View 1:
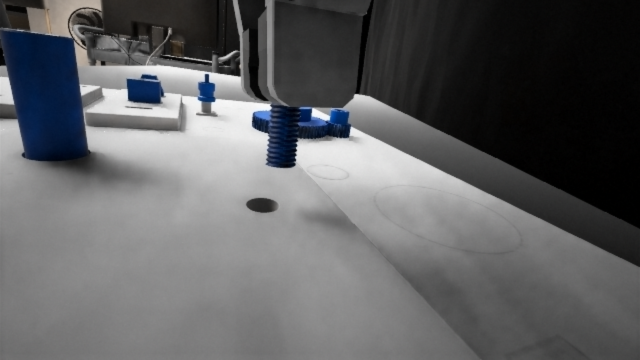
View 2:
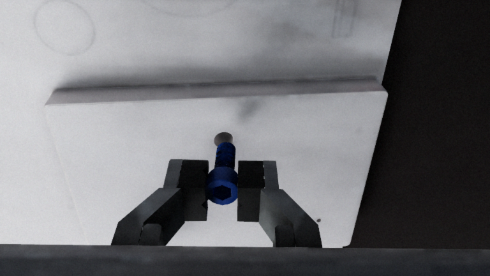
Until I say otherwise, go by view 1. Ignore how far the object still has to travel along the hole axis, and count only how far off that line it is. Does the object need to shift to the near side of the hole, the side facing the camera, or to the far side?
near
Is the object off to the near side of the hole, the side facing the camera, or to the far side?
far
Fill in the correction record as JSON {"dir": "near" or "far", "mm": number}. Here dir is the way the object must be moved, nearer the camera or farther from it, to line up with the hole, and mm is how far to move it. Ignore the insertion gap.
{"dir": "near", "mm": 0.8}
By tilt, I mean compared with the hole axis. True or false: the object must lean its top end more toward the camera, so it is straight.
True
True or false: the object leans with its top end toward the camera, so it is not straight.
False
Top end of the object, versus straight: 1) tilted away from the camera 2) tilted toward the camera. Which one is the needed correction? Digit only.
2
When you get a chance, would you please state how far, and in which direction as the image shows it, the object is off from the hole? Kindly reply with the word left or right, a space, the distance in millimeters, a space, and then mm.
right 3.8 mm
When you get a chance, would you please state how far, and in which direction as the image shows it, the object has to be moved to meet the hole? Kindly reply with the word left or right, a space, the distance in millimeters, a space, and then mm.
left 3.8 mm
